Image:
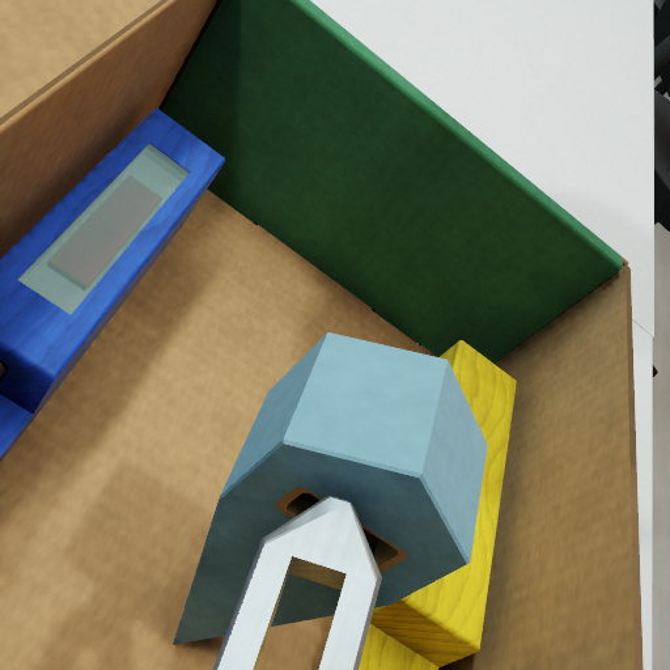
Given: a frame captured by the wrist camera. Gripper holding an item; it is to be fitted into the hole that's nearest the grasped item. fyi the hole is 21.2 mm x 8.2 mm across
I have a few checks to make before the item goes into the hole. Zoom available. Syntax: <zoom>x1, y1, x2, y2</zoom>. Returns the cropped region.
<zoom>190, 320, 540, 670</zoom>
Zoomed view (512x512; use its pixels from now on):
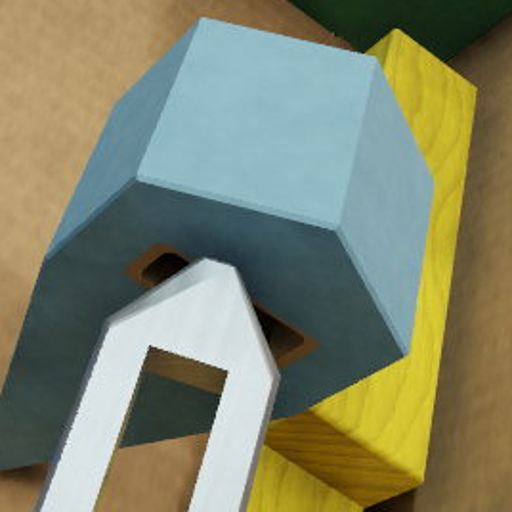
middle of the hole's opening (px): (221, 308)
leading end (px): (217, 271)
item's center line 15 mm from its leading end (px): (179, 391)
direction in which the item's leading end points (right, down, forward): [0.28, -0.73, 0.63]
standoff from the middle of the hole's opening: 0.002 m
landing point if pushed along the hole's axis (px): (220, 260)
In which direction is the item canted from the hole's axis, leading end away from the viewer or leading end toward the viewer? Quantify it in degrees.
8.4° toward
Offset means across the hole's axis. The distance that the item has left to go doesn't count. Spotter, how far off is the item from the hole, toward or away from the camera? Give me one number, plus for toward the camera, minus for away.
+9 mm
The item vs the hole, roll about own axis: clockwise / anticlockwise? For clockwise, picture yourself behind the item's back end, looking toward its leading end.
anticlockwise
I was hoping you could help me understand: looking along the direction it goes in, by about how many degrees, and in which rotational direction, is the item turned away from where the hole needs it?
25.5° counterclockwise
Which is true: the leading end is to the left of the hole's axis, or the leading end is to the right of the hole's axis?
left
